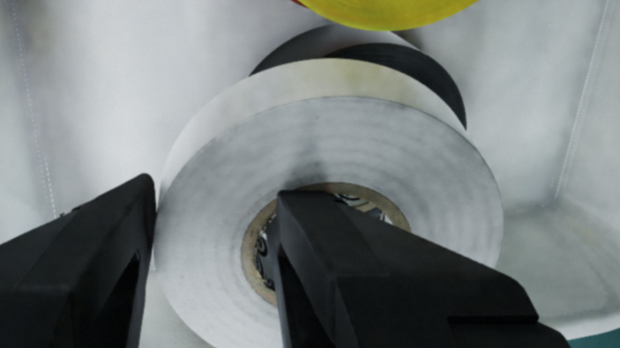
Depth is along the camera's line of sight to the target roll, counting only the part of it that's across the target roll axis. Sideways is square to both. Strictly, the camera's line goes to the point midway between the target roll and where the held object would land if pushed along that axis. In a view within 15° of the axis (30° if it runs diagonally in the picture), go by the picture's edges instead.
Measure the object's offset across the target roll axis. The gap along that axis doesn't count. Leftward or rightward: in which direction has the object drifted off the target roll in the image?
Leftward

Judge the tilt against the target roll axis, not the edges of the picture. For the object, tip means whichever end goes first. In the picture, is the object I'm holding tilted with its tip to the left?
No

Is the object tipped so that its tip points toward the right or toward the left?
Its tip points toward the right.

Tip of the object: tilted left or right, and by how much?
Right by 12°

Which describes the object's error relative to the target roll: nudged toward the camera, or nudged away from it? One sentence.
It's nudged toward the camera.

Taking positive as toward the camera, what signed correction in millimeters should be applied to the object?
-14.8 mm
